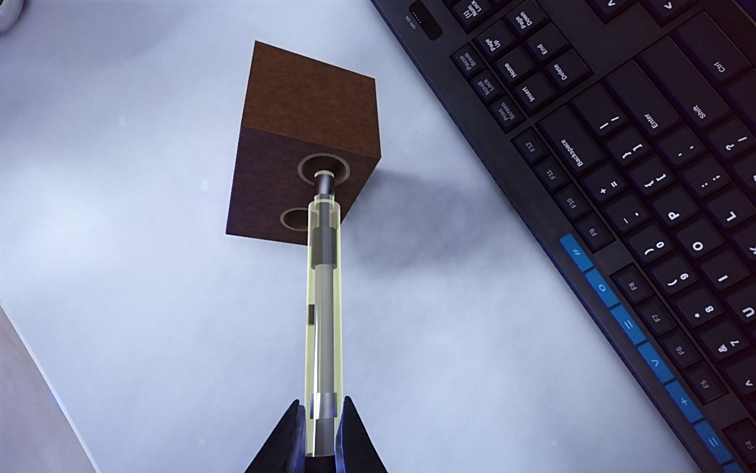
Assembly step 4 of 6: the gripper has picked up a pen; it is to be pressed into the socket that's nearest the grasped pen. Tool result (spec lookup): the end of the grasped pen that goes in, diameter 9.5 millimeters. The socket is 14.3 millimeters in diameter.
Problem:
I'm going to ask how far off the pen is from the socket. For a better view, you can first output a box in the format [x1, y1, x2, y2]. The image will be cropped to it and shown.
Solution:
[240, 120, 400, 280]
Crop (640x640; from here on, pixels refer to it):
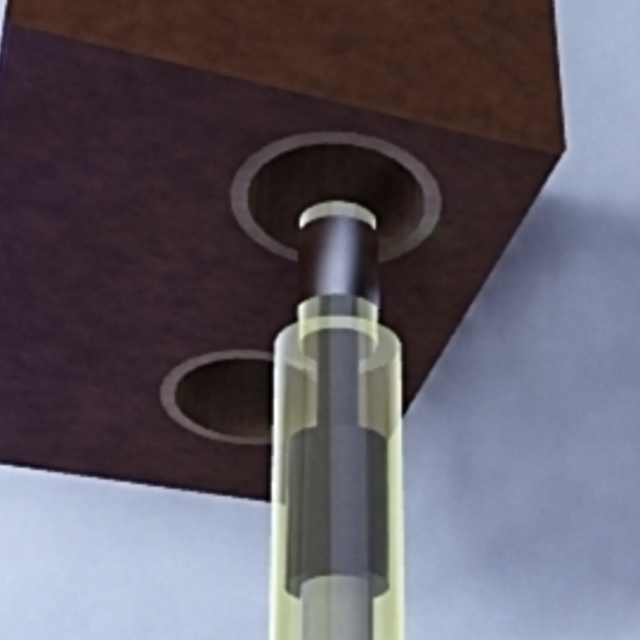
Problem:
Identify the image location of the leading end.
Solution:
(338, 222)
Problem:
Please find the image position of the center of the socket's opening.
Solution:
(336, 203)
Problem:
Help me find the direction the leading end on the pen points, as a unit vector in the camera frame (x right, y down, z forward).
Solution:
[-0.05, -0.92, 0.40]
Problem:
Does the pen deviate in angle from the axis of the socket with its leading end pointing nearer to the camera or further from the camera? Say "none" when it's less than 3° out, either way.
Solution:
nearer
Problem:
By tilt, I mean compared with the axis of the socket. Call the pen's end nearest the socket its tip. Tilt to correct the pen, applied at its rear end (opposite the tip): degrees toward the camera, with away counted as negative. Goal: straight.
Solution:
7°
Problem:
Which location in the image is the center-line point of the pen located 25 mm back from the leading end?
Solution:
(337, 510)
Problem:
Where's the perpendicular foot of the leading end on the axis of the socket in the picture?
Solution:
(336, 223)
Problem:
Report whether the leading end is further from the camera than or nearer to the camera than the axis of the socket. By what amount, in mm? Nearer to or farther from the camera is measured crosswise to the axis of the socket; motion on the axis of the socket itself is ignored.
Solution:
0 mm
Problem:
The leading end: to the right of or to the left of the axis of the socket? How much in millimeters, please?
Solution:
0 mm
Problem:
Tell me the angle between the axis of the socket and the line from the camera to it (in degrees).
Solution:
50°
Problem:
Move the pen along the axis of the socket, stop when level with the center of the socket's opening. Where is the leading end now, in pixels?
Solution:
(338, 202)
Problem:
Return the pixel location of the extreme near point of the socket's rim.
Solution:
(337, 142)
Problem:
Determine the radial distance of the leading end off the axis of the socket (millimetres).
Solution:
0 mm
